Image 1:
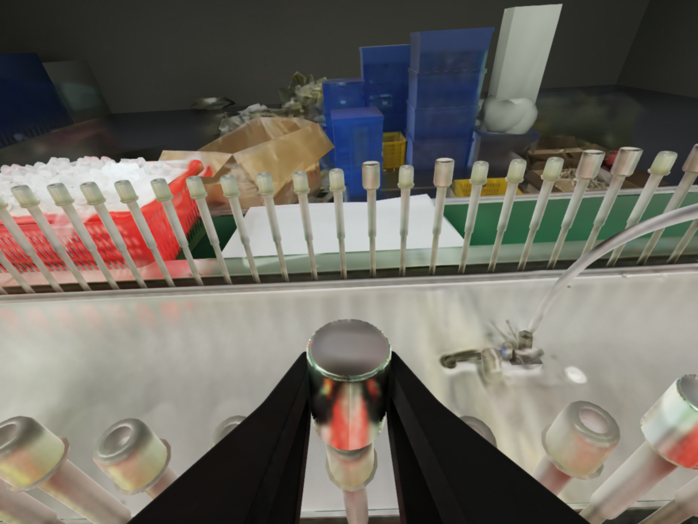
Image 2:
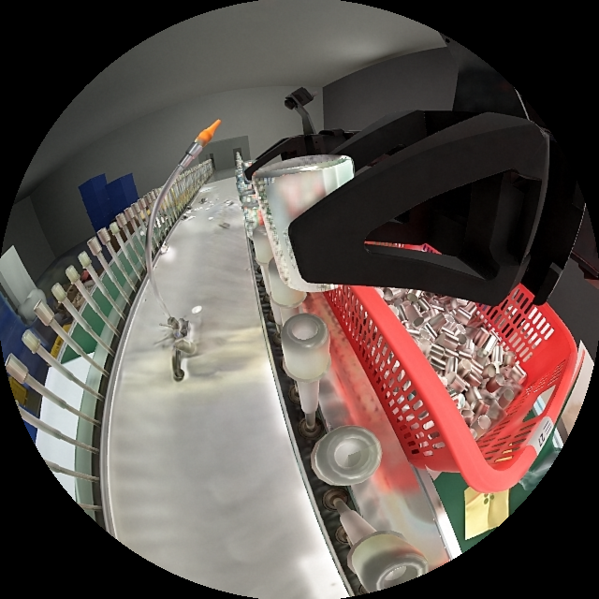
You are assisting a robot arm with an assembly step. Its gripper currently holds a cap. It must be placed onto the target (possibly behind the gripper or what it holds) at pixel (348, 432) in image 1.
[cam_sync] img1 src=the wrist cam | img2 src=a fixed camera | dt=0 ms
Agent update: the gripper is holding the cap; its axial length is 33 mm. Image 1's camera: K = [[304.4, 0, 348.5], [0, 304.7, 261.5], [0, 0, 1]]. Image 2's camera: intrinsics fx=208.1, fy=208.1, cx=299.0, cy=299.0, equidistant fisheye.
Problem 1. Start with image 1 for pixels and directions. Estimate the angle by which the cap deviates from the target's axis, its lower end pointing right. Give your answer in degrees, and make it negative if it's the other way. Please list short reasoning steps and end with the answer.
Lower end at (348, 413)
30 mm back along its center line: (349, 349)
If it were straight, that would be at (343, 360)
The difference has a component of 6.9 px right
At about 3.36 px/mm, that's 6.9 / 3.36 = 2.1 mm
Its top leans asin(2.1 / 30) = 4° that way, so its lower end points left
Answer: -4

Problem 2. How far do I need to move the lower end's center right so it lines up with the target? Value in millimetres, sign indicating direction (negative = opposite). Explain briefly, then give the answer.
Lower end at (348, 413), target at (348, 432)
Gap along the axis ≈ 27.4 mm
Pushed straight on, it lands at (352, 447)
Its miss has a component of 2.1 px right
Scale that way ≈ 2.44 px/mm
Offset = 2.1 / 2.44 = 0.9 mm
Answer: -0.9

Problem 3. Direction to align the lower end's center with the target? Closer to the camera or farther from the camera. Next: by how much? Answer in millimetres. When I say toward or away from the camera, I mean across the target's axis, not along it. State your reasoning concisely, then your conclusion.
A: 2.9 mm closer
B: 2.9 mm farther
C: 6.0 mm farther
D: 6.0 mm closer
Image 1: lower end at (348, 413), target at (348, 432)
Image 2: lower end at (319, 265), target at (304, 328)
Let g be the gap along the axis, d the offset away from image 1's camera, and s the offset to the right in image 1
s ≈ 0.9 mm
In image 1 it looks 6.0 mm out along the axis: 0.42 g + 0.91 d - 0.01 s = 6.0
In image 2 it looks 19.3 mm out along the axis: 0.62 g - 0.28 d + 0.73 s = 19.3
Solving: g = 27.4 mm, d = -6.0 mm
Answer: C

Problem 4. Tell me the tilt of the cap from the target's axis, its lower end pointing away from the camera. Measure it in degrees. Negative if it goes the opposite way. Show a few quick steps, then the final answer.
If it were straight, the cap would be seen about 28° from end-on
It's seen about 35° from end-on
Its top leans 35 - 28 = 7° farther from the camera, so its lower end points closer to the camera
Answer: -7
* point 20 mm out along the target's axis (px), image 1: (345, 407)
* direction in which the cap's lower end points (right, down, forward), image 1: [-0.01, 0.88, 0.48]
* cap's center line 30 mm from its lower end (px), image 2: (302, 169)
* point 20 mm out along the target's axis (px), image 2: (303, 289)
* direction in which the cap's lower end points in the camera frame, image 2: [0.18, 0.73, 0.66]
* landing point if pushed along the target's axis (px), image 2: (317, 321)
